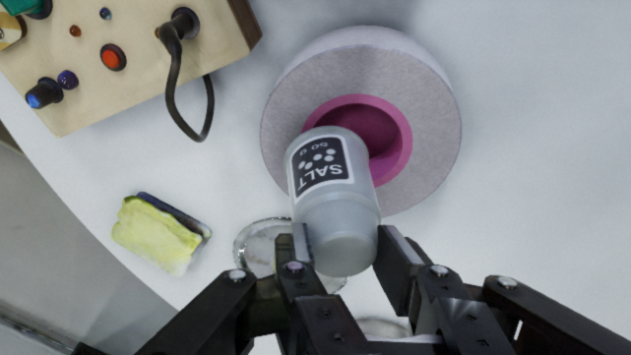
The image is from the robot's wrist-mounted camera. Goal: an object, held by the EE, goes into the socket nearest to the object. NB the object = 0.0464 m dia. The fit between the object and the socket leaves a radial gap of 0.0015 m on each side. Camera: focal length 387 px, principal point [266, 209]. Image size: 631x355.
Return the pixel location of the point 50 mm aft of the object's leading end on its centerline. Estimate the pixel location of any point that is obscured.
[336, 224]

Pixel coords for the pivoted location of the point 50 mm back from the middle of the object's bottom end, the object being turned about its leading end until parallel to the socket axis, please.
[314, 220]

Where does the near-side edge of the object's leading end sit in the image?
[329, 124]

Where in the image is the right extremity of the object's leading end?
[367, 161]

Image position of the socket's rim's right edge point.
[401, 151]

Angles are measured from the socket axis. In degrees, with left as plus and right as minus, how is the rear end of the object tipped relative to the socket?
-11.5°

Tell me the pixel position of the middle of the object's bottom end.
[325, 161]

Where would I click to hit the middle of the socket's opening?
[354, 146]

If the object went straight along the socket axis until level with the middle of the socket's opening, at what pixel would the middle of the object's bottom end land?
[326, 156]

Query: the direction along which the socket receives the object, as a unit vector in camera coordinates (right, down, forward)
[0.21, -0.62, 0.75]

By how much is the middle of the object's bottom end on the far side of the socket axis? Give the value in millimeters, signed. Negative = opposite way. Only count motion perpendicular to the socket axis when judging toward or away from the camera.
8.1

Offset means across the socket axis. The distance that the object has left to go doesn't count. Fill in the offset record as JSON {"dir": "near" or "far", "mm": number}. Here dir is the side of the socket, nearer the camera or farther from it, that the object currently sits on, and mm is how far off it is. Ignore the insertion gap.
{"dir": "far", "mm": 8.1}

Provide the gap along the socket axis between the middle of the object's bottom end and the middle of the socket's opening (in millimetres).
5.3 mm

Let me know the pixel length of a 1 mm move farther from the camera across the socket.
1.6
